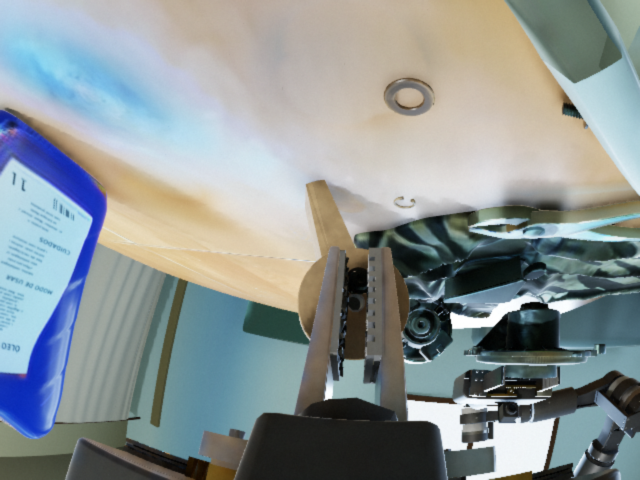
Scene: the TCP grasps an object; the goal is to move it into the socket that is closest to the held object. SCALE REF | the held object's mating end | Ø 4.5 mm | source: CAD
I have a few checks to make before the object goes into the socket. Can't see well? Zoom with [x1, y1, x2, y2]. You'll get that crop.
[300, 250, 400, 350]
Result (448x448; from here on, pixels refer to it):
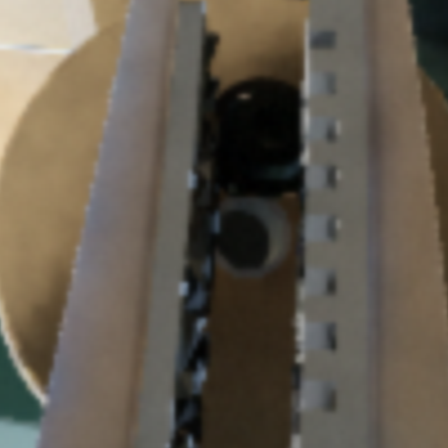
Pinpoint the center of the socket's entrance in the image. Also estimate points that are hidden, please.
[248, 235]
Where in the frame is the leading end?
[239, 174]
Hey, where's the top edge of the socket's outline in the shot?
[247, 200]
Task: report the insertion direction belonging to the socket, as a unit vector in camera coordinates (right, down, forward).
[-0.05, 0.32, 0.95]
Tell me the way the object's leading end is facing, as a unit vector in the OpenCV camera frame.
[-0.14, 0.46, 0.87]
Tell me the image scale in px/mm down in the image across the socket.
10.3
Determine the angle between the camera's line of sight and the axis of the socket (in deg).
12.0
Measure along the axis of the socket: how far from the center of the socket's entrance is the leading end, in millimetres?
Hard to tell when looking along the axis: about 15 to 29 mm. A look from the side would settle it.
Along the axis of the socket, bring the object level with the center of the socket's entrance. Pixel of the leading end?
[210, 203]
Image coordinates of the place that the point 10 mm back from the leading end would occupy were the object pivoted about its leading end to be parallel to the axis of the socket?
[259, 152]
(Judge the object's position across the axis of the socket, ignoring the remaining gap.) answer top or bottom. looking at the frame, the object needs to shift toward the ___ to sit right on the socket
bottom
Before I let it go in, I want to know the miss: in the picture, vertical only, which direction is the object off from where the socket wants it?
Up
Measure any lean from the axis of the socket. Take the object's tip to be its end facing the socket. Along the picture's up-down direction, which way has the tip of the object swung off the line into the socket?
Downward
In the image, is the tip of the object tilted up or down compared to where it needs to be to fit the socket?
down
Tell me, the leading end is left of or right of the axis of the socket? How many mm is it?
3.6 mm left
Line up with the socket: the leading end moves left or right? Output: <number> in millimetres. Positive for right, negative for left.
3.6
